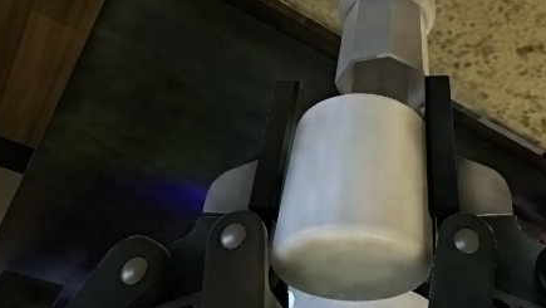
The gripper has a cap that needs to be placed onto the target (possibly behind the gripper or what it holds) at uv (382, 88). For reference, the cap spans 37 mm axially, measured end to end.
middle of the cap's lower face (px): (363, 133)
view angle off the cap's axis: 52°
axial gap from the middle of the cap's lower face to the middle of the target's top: 22.2 mm
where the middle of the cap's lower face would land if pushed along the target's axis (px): (368, 75)

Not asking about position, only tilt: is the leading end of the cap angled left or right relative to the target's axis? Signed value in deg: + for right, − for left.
-1

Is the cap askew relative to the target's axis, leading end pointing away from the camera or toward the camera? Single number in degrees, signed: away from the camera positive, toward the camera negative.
-1

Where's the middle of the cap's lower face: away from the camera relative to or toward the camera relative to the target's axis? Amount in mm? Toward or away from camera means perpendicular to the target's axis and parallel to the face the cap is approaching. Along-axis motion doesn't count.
5.2 mm toward

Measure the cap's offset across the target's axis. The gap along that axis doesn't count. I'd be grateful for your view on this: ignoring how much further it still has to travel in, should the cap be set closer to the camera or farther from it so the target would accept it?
farther
